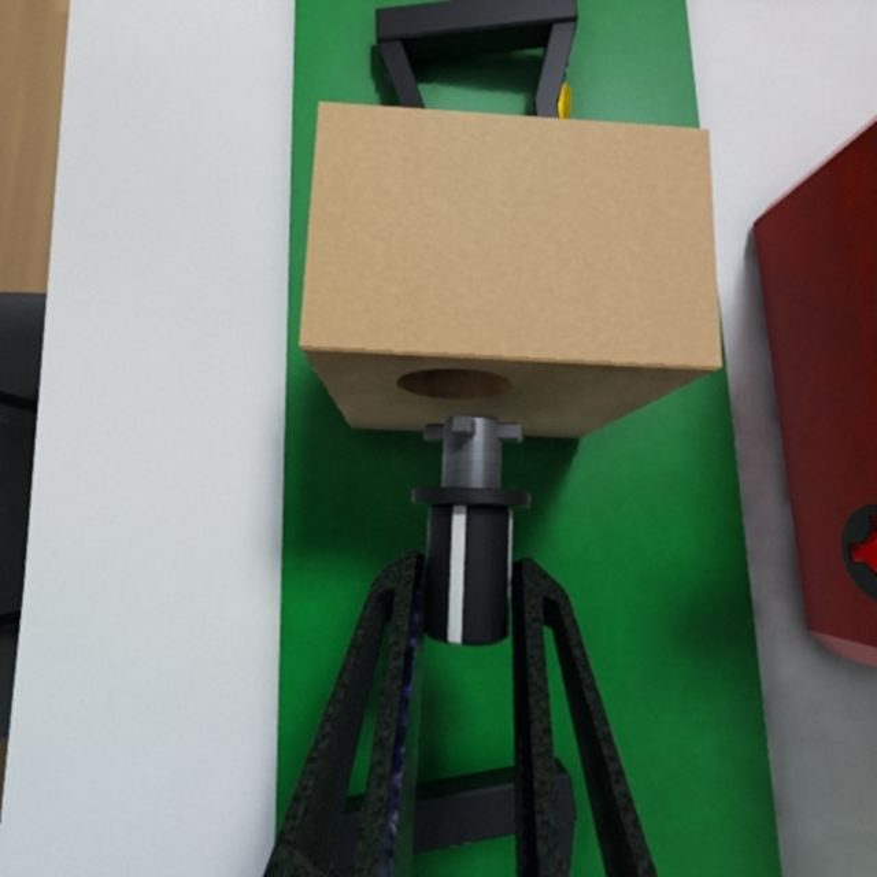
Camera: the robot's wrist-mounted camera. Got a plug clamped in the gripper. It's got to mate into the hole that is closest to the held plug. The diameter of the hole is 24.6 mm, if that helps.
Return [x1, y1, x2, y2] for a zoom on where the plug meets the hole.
[290, 290, 730, 730]
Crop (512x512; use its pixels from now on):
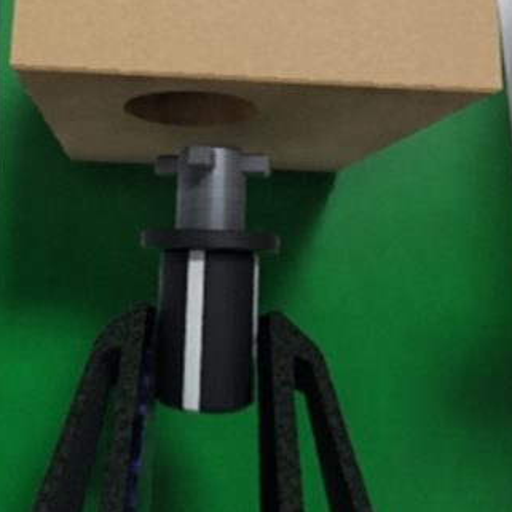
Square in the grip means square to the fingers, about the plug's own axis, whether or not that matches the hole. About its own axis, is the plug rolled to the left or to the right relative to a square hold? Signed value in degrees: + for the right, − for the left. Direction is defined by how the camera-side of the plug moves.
33
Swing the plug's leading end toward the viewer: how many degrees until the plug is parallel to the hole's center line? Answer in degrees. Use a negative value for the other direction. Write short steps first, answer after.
If it were straight, the plug would be seen about 79° from end-on
It's seen about 79° from end-on
Its tail end leans 79 - 79 = 0°
Answer: 0
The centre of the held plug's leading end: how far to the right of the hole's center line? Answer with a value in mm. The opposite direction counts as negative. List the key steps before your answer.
Leading end at (212, 149), hole at (190, 110)
Gap along the axis ≈ 7.1 mm
Pushed straight in, it lands at (213, 111)
Its miss has a component of 23.1 px to the right
Scale that way ≈ 5.48 px/mm
Offset = 23.1 / 5.48 = 4.2 mm
Answer: 4.2
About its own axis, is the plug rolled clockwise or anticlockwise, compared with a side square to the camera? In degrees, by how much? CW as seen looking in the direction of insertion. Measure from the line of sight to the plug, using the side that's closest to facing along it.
clockwise, 31°
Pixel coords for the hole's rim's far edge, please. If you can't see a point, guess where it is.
(191, 126)
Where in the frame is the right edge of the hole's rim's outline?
(258, 112)
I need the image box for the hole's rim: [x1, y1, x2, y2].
[123, 90, 258, 126]
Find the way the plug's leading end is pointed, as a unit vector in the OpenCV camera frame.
[0.04, -0.99, 0.15]
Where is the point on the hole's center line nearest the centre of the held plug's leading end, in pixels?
(189, 148)
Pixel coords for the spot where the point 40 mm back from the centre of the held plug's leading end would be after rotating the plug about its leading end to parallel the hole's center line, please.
(206, 379)
